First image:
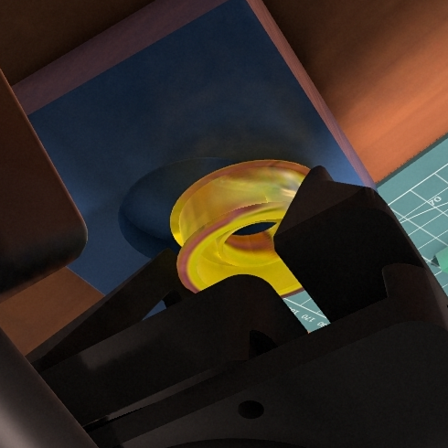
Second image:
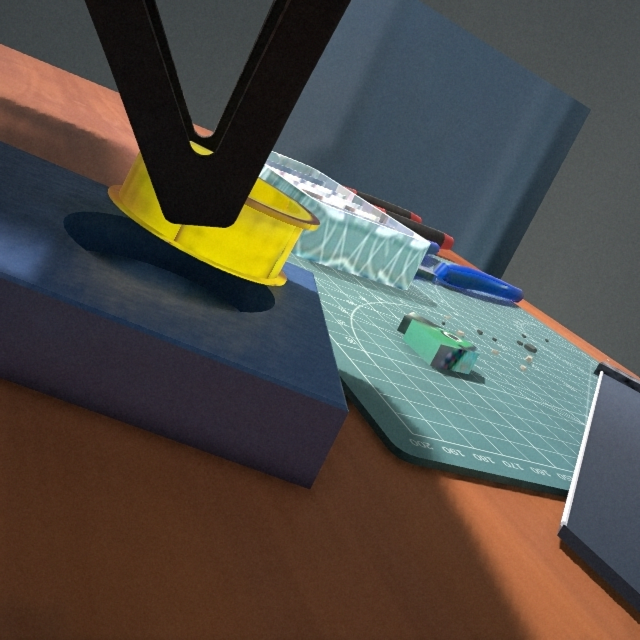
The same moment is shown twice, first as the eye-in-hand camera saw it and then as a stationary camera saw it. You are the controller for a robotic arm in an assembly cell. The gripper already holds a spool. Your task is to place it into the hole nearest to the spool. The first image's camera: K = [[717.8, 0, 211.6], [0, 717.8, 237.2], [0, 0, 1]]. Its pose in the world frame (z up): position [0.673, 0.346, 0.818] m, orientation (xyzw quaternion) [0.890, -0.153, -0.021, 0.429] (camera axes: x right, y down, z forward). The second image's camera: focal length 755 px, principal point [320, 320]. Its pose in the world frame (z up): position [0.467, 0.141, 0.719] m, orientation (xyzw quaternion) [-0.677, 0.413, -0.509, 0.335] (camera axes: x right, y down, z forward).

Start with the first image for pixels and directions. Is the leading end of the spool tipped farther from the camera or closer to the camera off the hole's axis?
Closer
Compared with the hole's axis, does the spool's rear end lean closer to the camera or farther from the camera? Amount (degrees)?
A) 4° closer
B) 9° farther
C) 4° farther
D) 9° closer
C
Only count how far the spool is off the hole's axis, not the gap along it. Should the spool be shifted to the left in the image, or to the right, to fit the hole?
It should be shifted to the left.
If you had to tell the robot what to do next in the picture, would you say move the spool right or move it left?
I'd say move it left.
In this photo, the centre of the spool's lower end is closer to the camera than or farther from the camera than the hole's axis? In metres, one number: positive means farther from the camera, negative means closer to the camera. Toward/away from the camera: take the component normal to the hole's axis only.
-0.0029
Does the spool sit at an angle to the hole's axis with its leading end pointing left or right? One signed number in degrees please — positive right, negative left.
-3
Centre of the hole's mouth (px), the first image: [201, 216]
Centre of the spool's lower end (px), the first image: [250, 214]
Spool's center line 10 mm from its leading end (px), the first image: [256, 241]
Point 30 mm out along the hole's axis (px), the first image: [210, 296]
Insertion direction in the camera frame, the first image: [-0.09, -0.77, 0.63]
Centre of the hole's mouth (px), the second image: [173, 259]
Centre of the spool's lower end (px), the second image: [200, 235]
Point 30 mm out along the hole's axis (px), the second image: [223, 138]
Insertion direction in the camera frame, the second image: [-0.41, 0.87, 0.26]
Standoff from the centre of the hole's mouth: 0.0044 m
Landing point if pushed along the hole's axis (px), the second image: [193, 251]
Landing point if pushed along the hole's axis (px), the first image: [248, 203]
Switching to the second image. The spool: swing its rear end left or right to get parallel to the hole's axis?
Left
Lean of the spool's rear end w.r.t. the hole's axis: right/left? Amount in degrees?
5° right
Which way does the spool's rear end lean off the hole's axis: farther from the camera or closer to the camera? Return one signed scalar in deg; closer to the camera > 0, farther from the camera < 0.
-1
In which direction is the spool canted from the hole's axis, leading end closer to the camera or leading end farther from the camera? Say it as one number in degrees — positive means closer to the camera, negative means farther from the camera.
1
